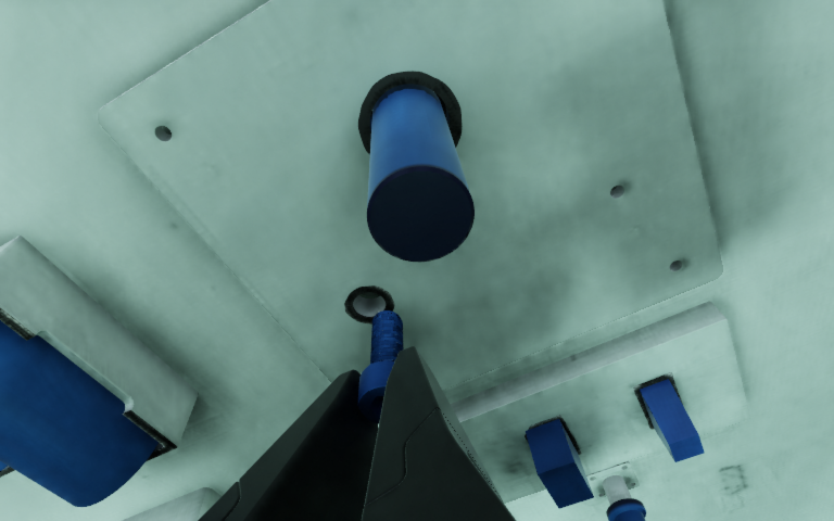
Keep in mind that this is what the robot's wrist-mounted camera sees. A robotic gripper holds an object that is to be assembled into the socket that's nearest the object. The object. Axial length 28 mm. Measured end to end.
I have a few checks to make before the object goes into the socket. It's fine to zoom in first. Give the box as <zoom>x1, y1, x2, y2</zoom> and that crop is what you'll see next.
<zoom>300, 260, 430, 390</zoom>
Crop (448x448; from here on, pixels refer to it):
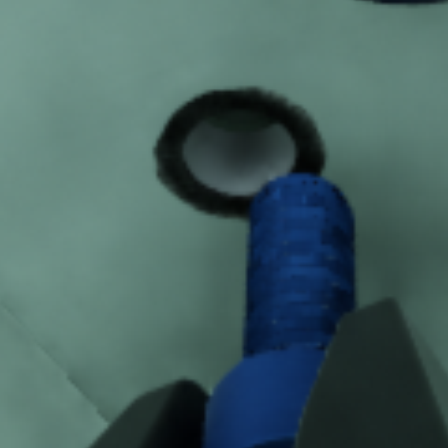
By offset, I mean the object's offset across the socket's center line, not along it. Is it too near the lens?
No
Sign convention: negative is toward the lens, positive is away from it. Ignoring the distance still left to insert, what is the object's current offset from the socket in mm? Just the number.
1.9
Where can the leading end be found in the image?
(301,214)
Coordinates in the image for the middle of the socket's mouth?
(239,156)
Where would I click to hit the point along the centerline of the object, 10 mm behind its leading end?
(301,307)
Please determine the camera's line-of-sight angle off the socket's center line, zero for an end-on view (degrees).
37.9
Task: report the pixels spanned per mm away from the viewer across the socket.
10.4
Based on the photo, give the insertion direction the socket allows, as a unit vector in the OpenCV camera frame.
[-0.06, -0.54, 0.84]
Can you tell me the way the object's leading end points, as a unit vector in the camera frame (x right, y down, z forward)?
[-0.04, -0.55, 0.83]
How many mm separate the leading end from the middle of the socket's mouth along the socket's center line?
4.6 mm
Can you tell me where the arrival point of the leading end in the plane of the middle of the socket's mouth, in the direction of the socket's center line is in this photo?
(301,175)
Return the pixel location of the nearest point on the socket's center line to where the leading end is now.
(238,194)
